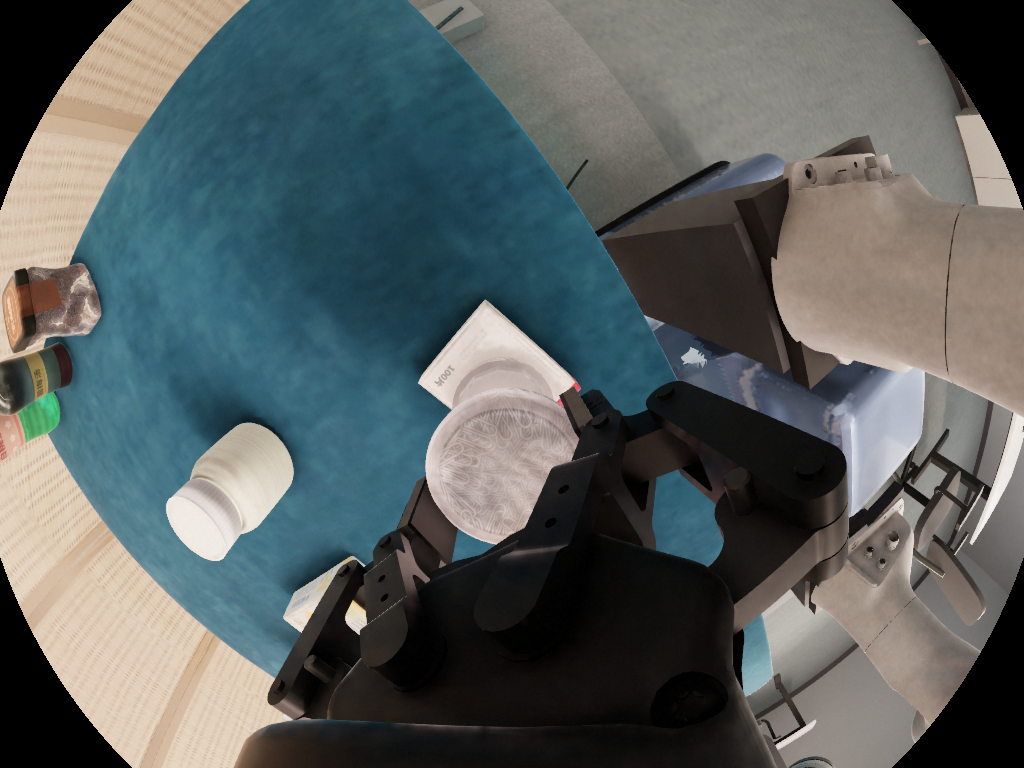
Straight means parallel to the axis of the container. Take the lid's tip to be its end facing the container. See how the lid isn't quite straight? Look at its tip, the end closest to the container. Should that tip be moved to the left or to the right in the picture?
Left

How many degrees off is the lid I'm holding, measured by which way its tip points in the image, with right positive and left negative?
6°

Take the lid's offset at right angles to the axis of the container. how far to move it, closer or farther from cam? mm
farther, 11.1 mm

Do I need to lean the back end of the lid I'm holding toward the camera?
No.

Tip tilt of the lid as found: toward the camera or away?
As found, the tip is tilted 9° away from the camera.
